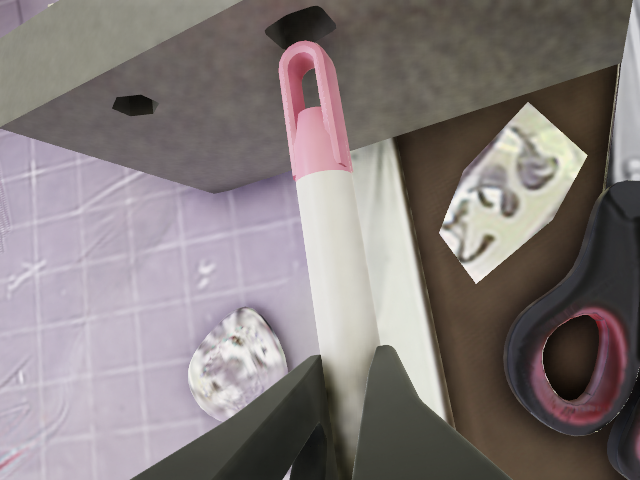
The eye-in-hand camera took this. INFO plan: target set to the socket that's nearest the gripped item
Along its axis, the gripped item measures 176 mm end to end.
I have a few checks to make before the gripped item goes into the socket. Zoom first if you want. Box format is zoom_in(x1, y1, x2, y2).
zoom_in(140, 0, 440, 300)
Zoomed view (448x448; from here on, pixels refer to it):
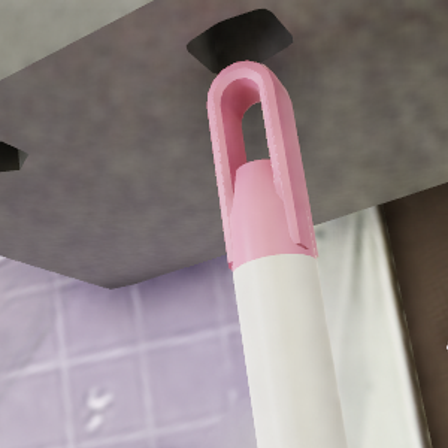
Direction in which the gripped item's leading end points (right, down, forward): [-0.15, -0.97, 0.20]
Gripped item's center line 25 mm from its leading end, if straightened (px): (267, 219)
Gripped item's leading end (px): (244, 72)
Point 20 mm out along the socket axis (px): (258, 161)

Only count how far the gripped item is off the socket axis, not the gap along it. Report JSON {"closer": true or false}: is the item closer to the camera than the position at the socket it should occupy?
{"closer": false}

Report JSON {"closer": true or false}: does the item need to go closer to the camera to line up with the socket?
{"closer": true}
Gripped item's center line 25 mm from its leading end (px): (267, 219)
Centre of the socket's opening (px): (240, 43)
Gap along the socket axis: 3.2 mm
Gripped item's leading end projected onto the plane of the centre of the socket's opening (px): (241, 54)
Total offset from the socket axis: 2.9 mm
